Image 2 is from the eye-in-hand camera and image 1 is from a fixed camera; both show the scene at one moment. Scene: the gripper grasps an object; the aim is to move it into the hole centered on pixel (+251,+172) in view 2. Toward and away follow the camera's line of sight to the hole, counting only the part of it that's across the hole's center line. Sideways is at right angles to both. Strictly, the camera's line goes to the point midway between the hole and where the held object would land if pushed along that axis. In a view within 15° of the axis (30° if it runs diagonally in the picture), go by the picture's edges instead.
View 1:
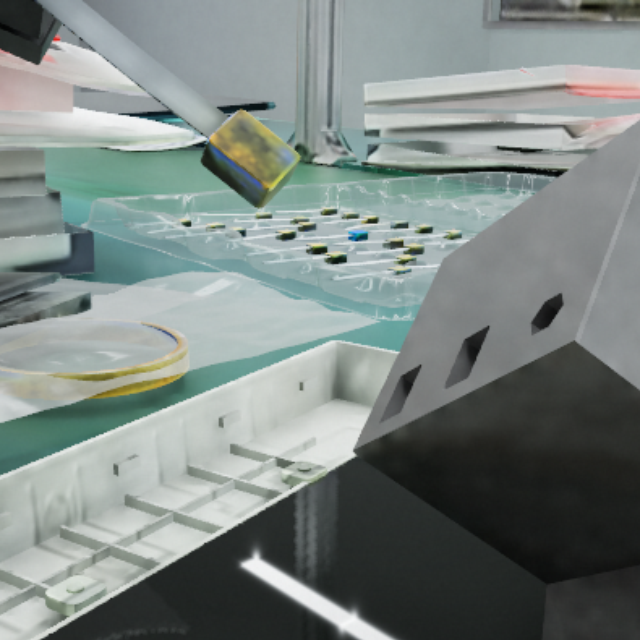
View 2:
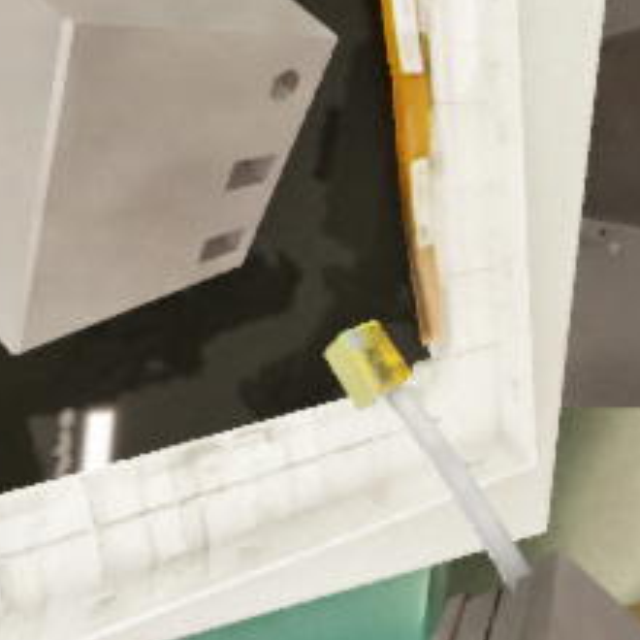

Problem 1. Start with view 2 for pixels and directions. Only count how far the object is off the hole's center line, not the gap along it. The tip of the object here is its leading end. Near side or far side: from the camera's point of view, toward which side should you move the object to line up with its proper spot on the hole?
Far side
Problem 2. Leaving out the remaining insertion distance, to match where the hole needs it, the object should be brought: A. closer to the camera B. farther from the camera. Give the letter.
B
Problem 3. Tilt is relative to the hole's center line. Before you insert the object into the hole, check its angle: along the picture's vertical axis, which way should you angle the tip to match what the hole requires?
Down
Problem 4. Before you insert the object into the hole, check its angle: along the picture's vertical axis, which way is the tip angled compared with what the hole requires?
Up
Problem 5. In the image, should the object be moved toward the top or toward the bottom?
Top
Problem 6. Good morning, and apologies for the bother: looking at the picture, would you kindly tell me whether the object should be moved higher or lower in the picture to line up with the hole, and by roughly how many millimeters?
Higher, by 8.7 mm
